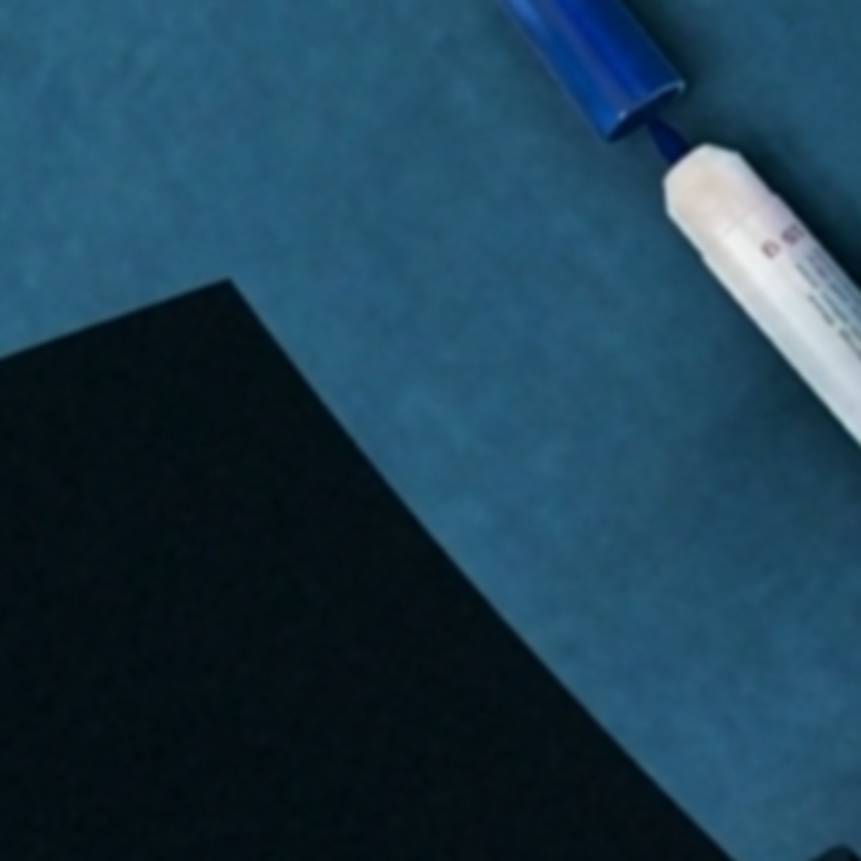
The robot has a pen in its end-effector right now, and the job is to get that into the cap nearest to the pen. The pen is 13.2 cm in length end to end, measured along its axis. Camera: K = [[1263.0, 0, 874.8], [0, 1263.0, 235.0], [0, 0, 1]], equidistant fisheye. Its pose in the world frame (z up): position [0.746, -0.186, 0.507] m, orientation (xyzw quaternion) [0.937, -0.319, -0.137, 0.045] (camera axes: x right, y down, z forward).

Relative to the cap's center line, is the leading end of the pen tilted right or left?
left
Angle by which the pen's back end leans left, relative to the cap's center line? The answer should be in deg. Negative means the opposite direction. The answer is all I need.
-3
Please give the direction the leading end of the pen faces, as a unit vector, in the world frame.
[-0.06, 1.00, 0.00]
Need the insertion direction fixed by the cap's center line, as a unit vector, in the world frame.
[0.00, 1.00, 0.00]
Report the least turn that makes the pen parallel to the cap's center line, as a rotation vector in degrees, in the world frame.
[0, 0, -3]
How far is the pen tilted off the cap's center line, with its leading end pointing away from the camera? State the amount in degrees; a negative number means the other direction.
+1
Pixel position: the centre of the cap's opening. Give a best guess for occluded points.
[643, 114]
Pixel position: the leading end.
[651, 121]
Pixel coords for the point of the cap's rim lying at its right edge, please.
[681, 86]
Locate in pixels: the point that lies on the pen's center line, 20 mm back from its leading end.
[738, 225]
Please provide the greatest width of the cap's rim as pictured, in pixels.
93
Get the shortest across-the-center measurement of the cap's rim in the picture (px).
18
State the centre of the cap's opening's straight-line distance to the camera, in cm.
18.7 cm
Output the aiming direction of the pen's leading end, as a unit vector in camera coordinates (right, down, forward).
[-0.65, -0.76, 0.02]
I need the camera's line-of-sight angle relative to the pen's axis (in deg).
78
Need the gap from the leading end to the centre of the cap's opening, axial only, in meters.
0.0018
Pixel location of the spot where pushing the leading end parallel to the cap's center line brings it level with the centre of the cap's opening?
[643, 111]
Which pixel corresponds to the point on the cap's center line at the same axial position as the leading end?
[651, 124]
